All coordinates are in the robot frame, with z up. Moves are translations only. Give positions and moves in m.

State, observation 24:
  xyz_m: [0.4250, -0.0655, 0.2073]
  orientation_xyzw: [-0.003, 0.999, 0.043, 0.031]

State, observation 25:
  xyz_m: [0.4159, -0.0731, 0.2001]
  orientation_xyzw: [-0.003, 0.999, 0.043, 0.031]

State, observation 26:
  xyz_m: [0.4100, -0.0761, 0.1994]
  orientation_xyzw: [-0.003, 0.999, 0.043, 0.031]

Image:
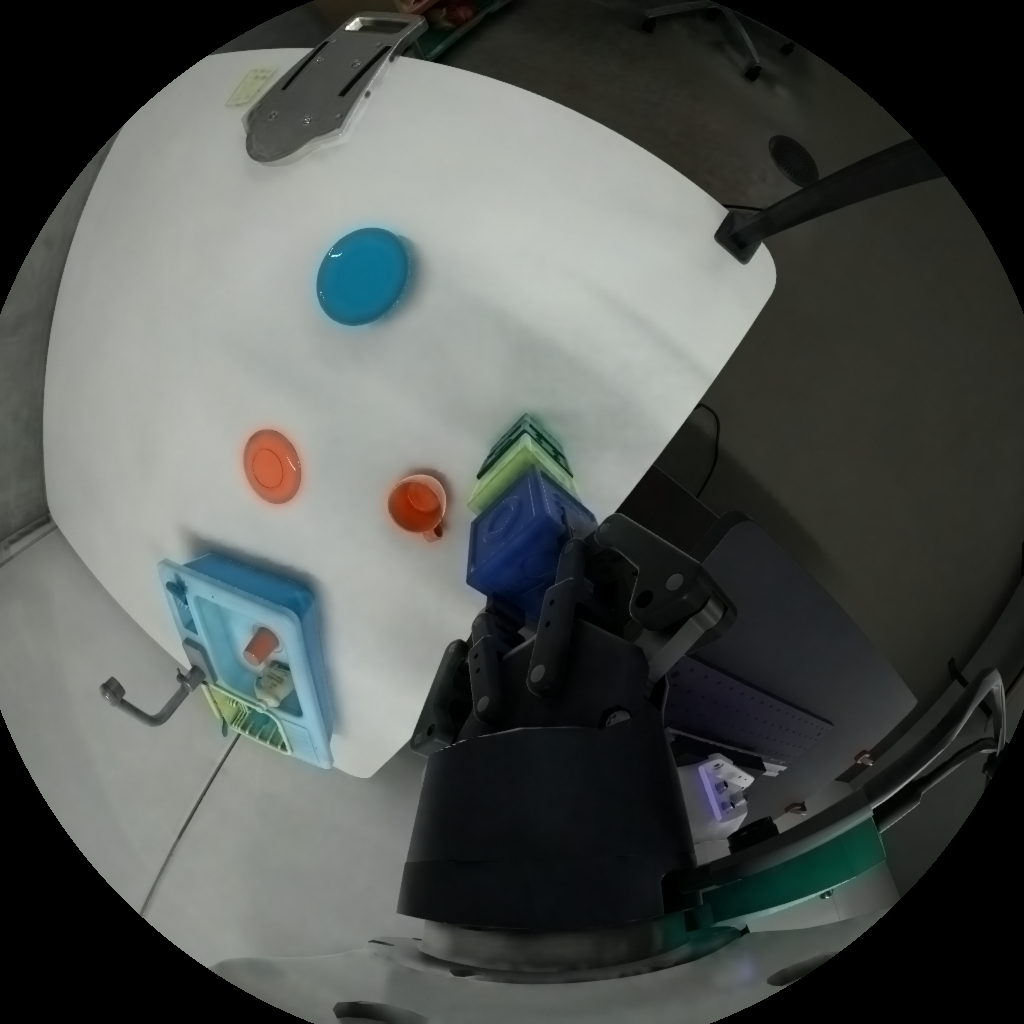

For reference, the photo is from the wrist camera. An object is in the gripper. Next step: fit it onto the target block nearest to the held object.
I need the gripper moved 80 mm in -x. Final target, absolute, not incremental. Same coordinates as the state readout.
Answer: [0.3300, -0.0761, 0.1994]
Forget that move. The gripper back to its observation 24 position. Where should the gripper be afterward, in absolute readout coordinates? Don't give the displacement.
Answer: [0.4250, -0.0655, 0.2073]
